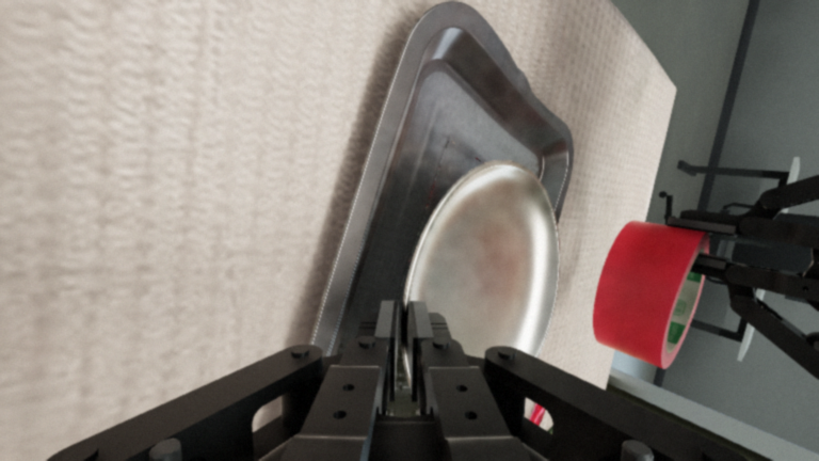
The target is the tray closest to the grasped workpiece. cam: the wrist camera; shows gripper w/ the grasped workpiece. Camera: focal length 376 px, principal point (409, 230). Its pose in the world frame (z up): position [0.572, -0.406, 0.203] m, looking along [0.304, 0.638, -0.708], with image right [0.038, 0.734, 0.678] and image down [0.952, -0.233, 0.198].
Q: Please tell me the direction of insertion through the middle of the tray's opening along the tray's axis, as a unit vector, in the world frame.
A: [0.00, 0.00, -1.00]
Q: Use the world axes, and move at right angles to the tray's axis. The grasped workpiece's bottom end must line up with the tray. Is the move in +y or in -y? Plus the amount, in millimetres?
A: +y, 6.6 mm
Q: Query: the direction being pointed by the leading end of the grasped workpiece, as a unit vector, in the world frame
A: [0.09, -0.02, -1.00]
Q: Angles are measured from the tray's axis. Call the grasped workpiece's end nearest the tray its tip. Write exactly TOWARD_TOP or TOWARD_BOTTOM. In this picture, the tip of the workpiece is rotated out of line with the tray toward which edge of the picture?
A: TOWARD_BOTTOM
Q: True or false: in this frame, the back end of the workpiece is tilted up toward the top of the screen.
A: True
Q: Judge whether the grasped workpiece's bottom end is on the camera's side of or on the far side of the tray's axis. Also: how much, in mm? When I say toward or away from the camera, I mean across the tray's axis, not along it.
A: camera's side, 7.5 mm
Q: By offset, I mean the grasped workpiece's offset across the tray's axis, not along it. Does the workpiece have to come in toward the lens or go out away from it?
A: out
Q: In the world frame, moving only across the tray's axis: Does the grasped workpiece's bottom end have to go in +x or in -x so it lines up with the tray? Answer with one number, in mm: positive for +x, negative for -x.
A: +3.7
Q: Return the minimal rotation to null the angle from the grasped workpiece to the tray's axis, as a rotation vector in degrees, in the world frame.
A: [1, 5, 0]
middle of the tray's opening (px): (464, 282)
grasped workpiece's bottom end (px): (480, 289)
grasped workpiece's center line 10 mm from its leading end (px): (495, 293)
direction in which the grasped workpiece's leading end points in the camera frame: [-0.69, -0.11, 0.72]
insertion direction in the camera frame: [-0.68, -0.20, 0.71]
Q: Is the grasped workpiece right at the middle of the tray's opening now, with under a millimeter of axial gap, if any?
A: no
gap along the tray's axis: 16.6 mm
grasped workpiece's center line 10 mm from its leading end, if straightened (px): (495, 294)
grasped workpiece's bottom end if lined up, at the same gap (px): (487, 291)
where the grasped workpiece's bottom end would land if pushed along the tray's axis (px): (457, 280)
